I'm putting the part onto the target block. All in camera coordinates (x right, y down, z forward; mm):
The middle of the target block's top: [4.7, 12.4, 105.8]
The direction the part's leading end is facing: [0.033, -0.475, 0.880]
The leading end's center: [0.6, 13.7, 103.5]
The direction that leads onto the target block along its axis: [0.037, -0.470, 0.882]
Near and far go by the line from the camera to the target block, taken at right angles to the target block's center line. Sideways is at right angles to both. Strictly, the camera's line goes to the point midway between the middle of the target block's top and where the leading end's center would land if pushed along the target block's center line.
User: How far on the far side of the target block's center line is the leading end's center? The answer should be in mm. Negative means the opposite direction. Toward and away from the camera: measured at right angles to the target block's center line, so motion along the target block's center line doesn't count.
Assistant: 0.1

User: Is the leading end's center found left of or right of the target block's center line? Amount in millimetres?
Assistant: left, 4.0 mm

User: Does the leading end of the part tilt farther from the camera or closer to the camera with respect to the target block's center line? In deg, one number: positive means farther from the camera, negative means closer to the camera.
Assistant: 0
